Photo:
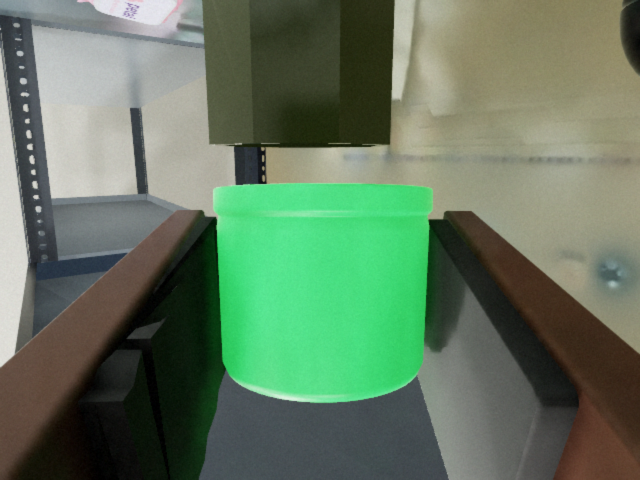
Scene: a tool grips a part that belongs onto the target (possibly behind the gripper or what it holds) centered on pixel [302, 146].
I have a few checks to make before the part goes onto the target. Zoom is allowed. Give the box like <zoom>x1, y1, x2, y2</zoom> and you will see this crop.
<zoom>160, 10, 530, 380</zoom>
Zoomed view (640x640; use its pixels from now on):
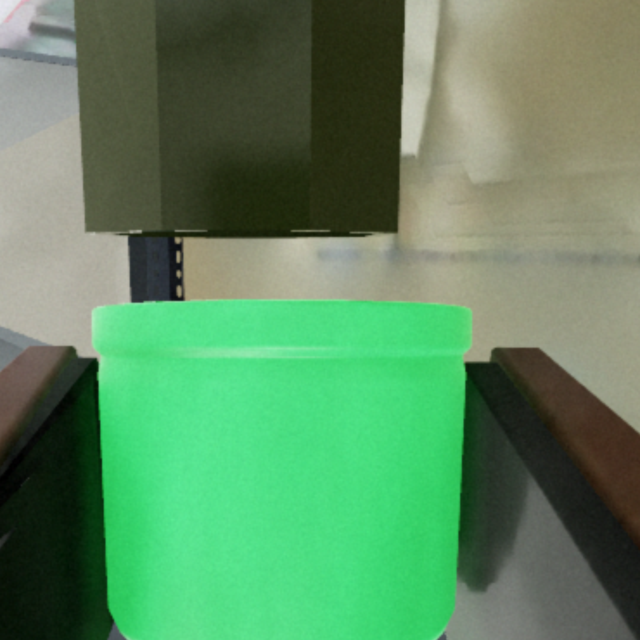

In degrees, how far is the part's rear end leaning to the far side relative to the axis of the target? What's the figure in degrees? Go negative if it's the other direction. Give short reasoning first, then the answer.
If it were straight, the part would be seen about 95° from end-on
It's seen about 87° from end-on
Its rear end leans 95 - 87 = 8° to the near side, so its leading end points to the far side
Answer: -8

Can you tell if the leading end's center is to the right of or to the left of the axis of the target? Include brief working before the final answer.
Leading end at (281,310), target at (245,235)
Gap along the axis ≈ 6.0 mm
Pushed straight on, it lands at (281,235)
Its miss has a component of 35.7 px right
Scale that way ≈ 12.41 px/mm
Offset = 35.7 / 12.41 = 2.9 mm
Answer: right
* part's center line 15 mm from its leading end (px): (281,490)
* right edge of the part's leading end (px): (465,310)
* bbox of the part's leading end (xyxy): [91, 299, 472, 316]
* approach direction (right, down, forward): [0.00, -0.98, -0.20]
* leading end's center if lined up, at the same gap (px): (246,310)
